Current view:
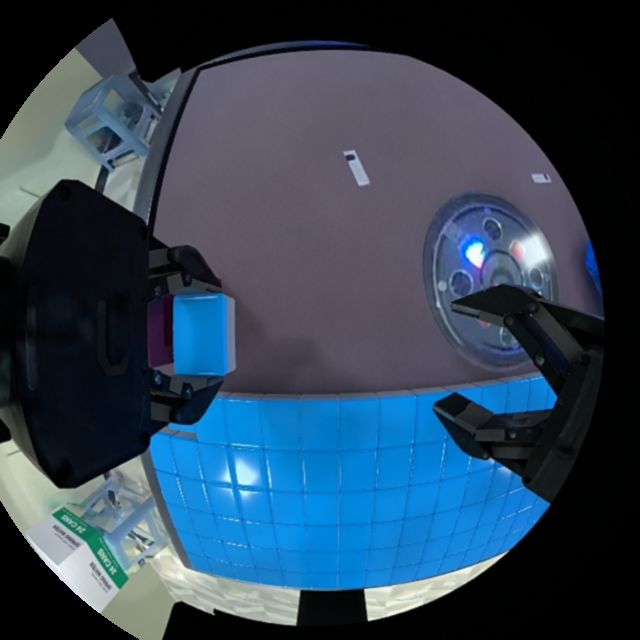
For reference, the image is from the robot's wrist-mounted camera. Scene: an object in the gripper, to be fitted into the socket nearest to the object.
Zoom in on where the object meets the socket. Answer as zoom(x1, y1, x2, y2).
zoom(60, 180, 280, 400)
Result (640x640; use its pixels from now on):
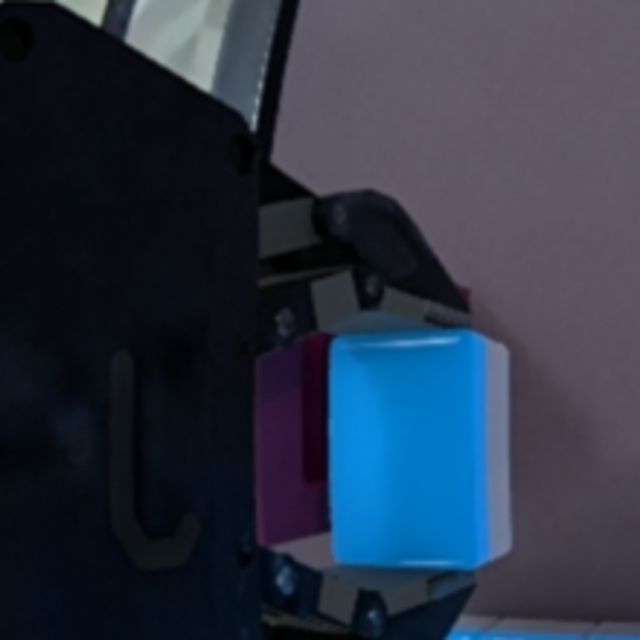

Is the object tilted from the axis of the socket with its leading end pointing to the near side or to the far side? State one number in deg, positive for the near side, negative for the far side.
4

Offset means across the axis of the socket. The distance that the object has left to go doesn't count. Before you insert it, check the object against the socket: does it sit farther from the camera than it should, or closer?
Closer

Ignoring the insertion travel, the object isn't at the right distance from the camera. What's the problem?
It's too close to the camera.

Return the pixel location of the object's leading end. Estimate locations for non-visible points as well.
[354, 450]

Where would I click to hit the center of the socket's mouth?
[334, 379]

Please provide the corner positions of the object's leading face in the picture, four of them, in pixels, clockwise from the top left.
[328, 337], [380, 351], [382, 548], [331, 563]

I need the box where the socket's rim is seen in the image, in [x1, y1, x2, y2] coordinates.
[303, 264, 365, 489]

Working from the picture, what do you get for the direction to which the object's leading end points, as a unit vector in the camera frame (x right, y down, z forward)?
[-1.00, 0.02, -0.03]

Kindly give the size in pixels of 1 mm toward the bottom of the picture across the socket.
4.0

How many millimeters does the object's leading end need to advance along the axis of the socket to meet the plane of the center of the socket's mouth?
9.3 mm

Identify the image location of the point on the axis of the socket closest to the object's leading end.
[363, 377]

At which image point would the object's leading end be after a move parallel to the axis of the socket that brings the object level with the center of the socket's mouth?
[324, 450]

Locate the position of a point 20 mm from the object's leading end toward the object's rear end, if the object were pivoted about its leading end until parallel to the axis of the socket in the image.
[425, 449]
